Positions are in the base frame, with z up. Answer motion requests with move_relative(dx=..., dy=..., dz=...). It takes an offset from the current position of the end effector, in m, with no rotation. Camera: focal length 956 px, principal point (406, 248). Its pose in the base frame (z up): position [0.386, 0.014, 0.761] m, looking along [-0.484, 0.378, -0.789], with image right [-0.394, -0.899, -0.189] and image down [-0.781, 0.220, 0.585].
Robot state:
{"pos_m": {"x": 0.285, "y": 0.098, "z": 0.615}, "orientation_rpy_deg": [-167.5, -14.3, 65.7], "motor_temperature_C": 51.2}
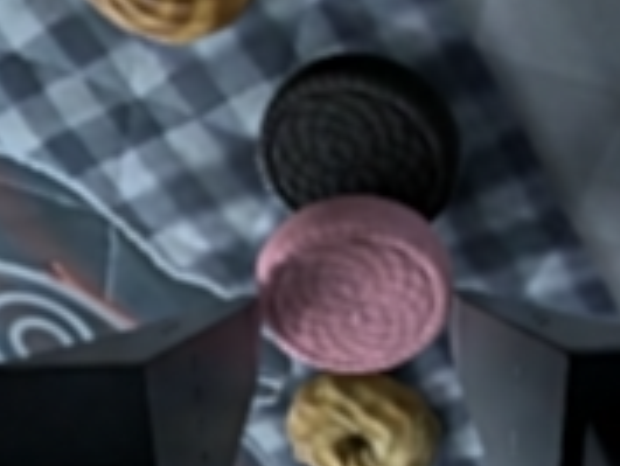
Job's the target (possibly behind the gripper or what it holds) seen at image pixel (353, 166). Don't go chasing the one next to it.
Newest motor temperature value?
51.2 C

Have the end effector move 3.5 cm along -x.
move_relative(dx=-0.035, dy=0.000, dz=0.000)

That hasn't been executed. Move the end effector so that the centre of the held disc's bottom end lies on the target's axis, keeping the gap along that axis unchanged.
move_relative(dx=0.020, dy=-0.007, dz=0.000)
